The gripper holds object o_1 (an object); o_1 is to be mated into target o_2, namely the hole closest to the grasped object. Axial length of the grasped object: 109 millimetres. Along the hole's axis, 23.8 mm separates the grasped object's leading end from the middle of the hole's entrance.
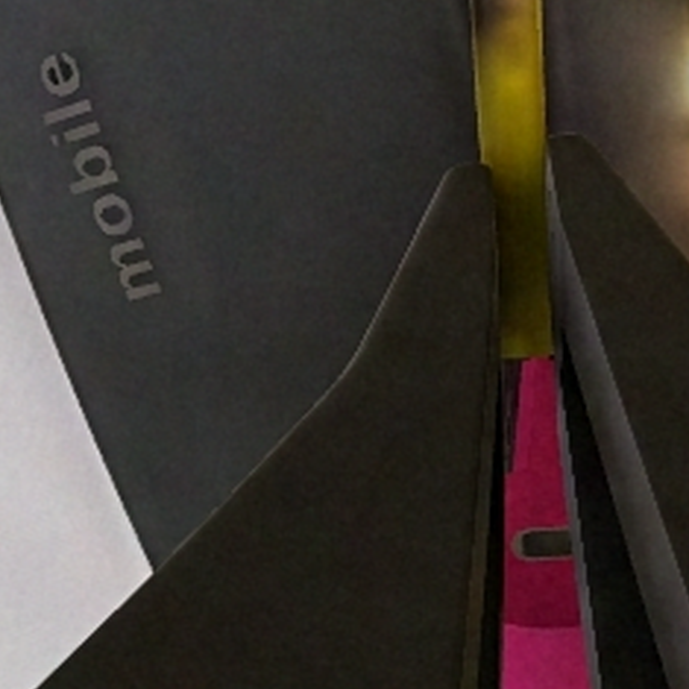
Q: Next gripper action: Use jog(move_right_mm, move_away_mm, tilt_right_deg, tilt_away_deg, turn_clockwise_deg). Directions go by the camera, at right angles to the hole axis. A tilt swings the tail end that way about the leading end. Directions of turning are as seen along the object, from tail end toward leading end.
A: jog(1.6, -0.5, -1, 6, 0)
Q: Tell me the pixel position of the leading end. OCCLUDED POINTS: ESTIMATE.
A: [525, 351]
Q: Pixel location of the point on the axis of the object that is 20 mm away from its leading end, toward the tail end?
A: [519, 167]
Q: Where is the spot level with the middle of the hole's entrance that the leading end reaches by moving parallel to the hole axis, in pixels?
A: [536, 540]
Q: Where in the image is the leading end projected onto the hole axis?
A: [544, 353]
